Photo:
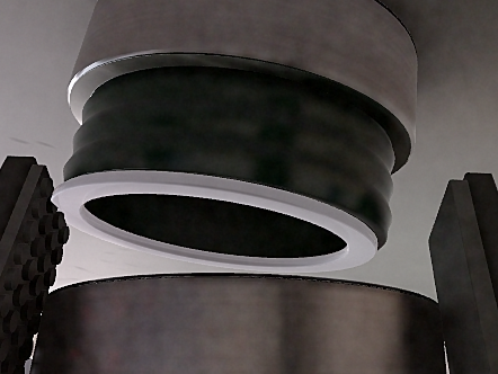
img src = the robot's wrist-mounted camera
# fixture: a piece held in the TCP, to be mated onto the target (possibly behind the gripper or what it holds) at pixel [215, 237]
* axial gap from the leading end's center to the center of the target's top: 10.9 mm
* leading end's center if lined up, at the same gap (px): (204, 300)
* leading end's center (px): (247, 308)
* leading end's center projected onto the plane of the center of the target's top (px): (256, 246)
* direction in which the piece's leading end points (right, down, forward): [0.01, -0.86, 0.50]
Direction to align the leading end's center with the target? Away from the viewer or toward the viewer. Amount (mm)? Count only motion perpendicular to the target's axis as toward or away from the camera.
3.2 mm toward
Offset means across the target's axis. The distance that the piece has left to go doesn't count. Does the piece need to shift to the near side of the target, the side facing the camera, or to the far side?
near
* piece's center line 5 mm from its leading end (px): (245, 339)
